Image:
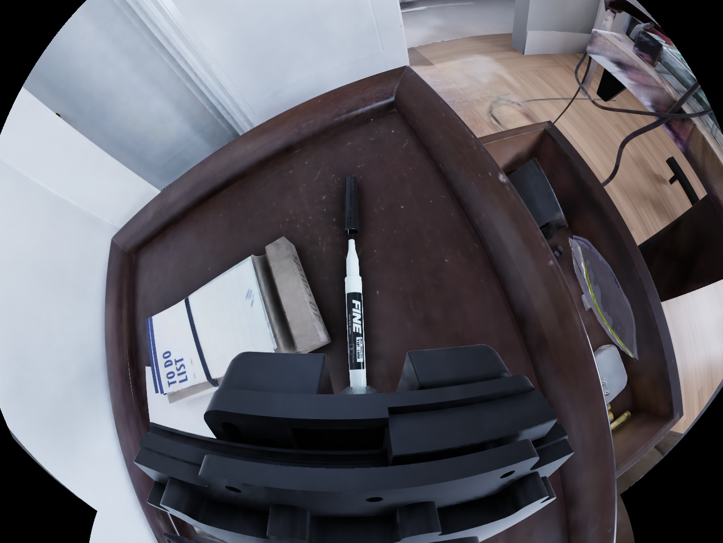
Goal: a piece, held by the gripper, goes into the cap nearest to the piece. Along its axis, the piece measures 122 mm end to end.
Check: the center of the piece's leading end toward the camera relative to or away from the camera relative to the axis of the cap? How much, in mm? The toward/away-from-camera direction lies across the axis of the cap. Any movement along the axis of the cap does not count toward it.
Away, 1.9 mm

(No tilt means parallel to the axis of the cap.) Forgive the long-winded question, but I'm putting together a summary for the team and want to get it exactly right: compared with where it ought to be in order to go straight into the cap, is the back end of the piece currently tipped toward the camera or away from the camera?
Toward

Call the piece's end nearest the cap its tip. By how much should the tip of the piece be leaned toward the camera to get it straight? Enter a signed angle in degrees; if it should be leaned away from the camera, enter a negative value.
4°

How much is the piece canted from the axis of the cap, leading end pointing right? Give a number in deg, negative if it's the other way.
-1

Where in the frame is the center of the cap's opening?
(351, 231)

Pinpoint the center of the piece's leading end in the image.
(351, 233)

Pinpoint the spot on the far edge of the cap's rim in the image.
(351, 234)

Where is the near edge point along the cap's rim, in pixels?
(351, 229)

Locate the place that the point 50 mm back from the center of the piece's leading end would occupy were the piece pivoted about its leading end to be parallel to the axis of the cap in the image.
(352, 303)

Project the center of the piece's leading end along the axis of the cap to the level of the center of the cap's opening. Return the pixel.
(351, 233)

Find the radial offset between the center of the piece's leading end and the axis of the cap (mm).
1.9 mm
